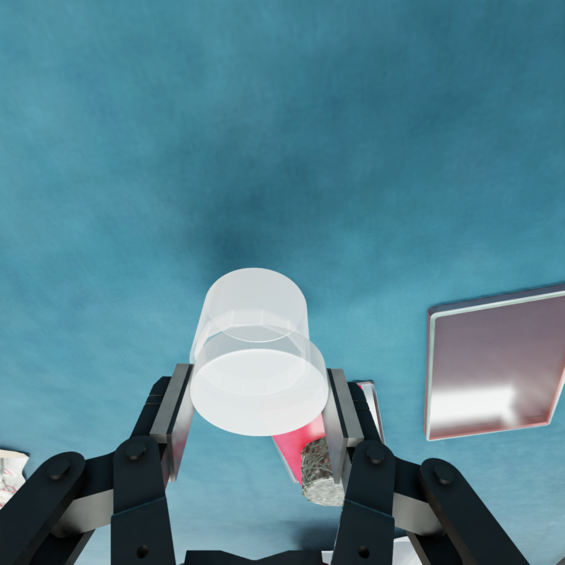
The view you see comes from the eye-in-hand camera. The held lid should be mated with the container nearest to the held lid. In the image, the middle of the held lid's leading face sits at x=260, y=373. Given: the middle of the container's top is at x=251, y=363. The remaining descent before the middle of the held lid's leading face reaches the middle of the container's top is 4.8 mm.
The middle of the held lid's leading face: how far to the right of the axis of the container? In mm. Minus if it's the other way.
+4

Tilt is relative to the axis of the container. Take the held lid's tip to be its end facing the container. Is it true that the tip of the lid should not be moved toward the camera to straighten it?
No

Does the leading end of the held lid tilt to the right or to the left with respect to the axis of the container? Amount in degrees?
Left, 1°

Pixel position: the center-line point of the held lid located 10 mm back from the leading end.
x=259, y=393

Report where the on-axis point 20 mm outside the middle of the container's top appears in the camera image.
x=247, y=404

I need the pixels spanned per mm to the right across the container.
2.3

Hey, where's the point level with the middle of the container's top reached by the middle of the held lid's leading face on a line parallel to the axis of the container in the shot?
x=261, y=364
